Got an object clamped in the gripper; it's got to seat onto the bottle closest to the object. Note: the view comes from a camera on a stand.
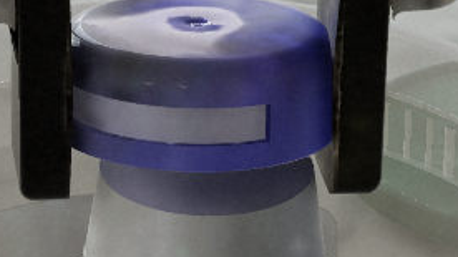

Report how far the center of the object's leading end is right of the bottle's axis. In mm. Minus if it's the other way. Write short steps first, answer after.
Leading end at (194, 128), bottle at (206, 166)
Gap along the axis ≈ 3.6 mm
Pushed straight on, it lands at (194, 151)
Its miss has a component of 12.8 px left
Scale that way ≈ 7.05 px/mm
Offset = 12.8 / 7.05 = 1.8 mm
=> -1.8
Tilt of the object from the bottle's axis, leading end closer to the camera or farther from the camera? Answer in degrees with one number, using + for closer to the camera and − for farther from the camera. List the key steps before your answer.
Leading end at (194, 128)
10 mm back along its center line: (195, 61)
If it were straight, that would be at (195, 65)
The difference has a component of 4.7 px farther from the camera
At about 3.06 px/mm, that's 4.7 / 3.06 = 1.5 mm
Its back end leans asin(1.5 / 10) = 9° that way, so its leading end points closer to the camera
=> 9
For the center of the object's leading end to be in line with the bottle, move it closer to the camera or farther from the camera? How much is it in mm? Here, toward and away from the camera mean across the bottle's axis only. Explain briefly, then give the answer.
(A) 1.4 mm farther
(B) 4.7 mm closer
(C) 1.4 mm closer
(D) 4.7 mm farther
Leading end at (194, 128), bottle at (206, 166)
Gap along the axis ≈ 3.6 mm
Pushed straight on, it lands at (194, 151)
Its miss has a component of 14.9 px farther from the camera
Scale that way ≈ 3.18 px/mm
Offset = 14.9 / 3.18 = 4.7 mm
=> B
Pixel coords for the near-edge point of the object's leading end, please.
(193, 173)
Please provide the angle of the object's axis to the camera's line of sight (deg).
72 deg
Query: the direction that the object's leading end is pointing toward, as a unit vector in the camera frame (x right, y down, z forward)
[0.00, 0.95, 0.31]
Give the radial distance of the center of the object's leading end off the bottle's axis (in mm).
5.0 mm
